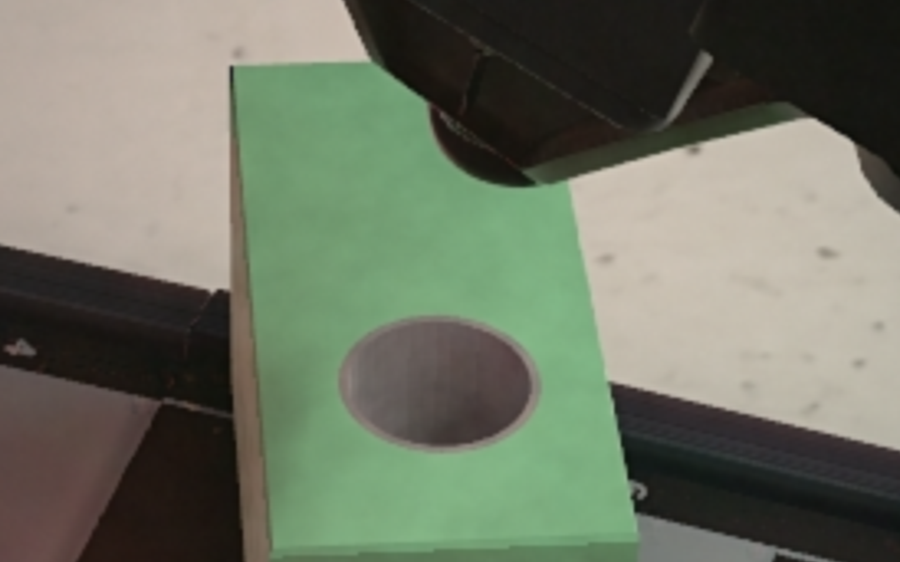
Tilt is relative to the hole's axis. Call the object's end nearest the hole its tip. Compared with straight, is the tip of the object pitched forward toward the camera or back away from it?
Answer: The tip is pitched back away from the camera.
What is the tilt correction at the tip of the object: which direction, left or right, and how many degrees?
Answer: Left, 3°
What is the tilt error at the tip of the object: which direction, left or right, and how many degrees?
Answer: Right, 3°
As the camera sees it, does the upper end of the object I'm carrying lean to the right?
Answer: No
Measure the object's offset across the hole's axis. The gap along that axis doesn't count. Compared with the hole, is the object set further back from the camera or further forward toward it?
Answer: Further forward
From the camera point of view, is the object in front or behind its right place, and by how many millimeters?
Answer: In front, 2.8 mm
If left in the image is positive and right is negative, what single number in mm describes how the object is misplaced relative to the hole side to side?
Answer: -4.5 mm
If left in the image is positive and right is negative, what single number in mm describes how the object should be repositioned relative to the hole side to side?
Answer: +4.5 mm
